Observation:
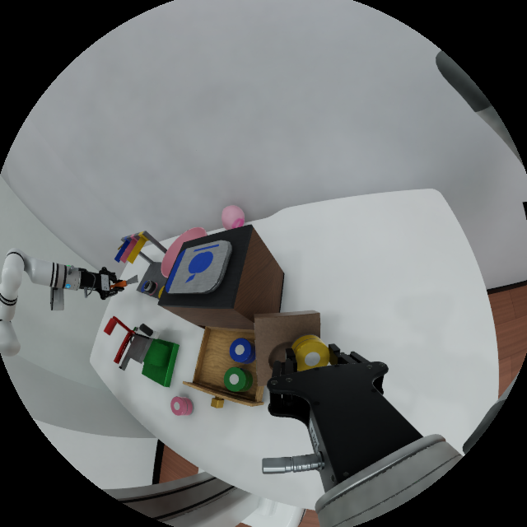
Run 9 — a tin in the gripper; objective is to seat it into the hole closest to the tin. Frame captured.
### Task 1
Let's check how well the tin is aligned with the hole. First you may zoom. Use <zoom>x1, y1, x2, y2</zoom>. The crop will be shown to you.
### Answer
<zoom>260, 280, 380, 400</zoom>
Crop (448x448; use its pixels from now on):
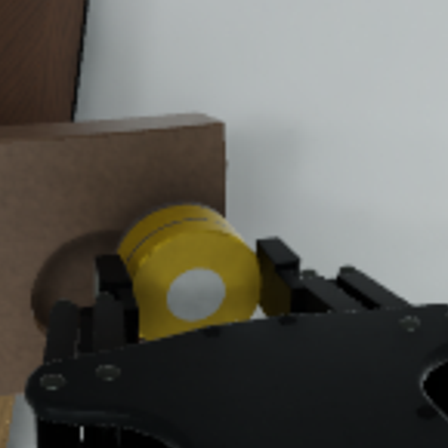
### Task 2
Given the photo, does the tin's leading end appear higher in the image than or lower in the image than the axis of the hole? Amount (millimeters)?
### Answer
Higher, 12 mm
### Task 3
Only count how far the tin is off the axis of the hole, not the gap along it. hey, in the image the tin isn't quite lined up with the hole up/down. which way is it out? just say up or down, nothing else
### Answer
up
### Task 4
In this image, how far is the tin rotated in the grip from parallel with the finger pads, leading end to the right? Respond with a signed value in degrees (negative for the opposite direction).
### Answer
-0.1
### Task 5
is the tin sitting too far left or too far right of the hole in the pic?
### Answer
too far right
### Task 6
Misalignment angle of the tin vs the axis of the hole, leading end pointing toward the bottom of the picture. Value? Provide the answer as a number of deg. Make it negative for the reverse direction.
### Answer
-2.9
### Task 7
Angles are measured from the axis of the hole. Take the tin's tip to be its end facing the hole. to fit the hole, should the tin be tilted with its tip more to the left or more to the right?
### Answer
left
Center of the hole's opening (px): (103, 296)
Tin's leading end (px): (175, 258)
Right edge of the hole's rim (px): (172, 290)
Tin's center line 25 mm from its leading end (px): (194, 292)
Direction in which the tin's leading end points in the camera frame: [0.01, 0.05, 1.00]
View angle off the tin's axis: 25.9°
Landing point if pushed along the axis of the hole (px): (171, 254)
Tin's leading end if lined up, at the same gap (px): (105, 301)
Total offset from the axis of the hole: 24 mm
